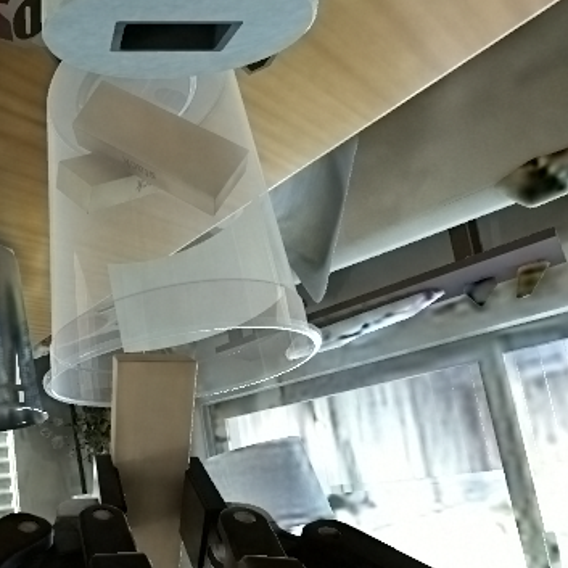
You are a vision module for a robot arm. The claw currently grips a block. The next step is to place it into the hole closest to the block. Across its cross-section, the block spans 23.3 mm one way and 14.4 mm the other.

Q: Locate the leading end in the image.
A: [153, 357]

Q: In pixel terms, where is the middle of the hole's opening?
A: [172, 37]

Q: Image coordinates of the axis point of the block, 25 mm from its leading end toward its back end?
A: [149, 436]

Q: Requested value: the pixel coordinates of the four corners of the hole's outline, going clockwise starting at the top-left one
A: [125, 24], [232, 23], [214, 49], [118, 49]

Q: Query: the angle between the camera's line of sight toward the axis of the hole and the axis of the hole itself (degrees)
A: 72.0

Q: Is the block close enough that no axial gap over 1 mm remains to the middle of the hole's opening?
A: no

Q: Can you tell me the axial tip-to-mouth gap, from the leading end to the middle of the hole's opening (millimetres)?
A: 77.7

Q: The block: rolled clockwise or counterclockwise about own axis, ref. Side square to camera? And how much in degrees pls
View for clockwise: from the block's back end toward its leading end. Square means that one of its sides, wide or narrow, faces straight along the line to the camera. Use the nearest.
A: 9.7° clockwise

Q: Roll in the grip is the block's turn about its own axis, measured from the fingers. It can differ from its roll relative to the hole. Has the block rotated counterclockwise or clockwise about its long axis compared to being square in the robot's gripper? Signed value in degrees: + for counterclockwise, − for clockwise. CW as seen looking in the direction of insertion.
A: +0.3

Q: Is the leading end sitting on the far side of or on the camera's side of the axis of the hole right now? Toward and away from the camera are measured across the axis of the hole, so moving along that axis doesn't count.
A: far side

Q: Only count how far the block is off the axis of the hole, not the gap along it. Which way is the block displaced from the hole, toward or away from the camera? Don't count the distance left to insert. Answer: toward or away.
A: away

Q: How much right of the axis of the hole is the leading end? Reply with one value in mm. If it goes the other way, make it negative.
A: +0.5

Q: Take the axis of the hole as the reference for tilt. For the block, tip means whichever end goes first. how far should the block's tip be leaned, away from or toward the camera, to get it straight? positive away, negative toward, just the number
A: -2.5°
